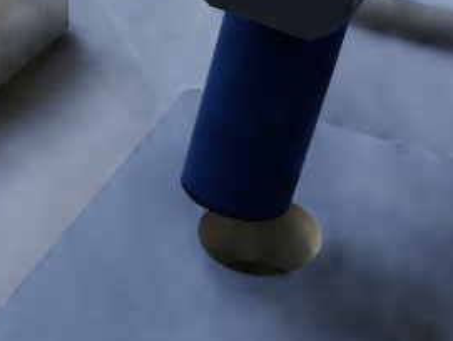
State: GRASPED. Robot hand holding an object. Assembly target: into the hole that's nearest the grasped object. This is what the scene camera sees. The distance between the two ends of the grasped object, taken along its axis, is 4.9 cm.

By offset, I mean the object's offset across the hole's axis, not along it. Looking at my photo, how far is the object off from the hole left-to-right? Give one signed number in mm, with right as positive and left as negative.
-4.1 mm

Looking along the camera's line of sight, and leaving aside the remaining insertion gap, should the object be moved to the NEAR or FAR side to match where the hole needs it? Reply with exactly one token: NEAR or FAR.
NEAR

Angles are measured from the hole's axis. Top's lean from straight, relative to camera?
10° away from the camera.

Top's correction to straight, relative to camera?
10° toward the camera.

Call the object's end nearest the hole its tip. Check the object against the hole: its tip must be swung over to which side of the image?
Right

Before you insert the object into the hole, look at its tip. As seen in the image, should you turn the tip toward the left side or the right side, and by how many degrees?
The right side, 9 degrees
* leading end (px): x=235, y=192
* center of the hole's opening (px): x=260, y=232
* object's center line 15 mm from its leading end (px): x=263, y=97
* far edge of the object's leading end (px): x=237, y=166
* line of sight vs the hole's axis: 49°
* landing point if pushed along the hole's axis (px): x=232, y=222
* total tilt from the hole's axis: 13°
